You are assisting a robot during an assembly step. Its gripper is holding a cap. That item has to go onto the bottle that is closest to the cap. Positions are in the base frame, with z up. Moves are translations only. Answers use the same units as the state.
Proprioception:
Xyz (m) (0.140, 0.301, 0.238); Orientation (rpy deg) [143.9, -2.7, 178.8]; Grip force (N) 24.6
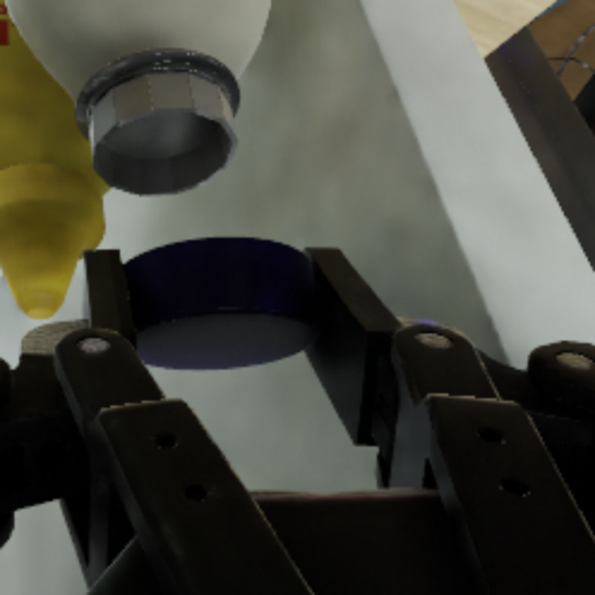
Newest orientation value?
[143.9, -2.7, 178.8]
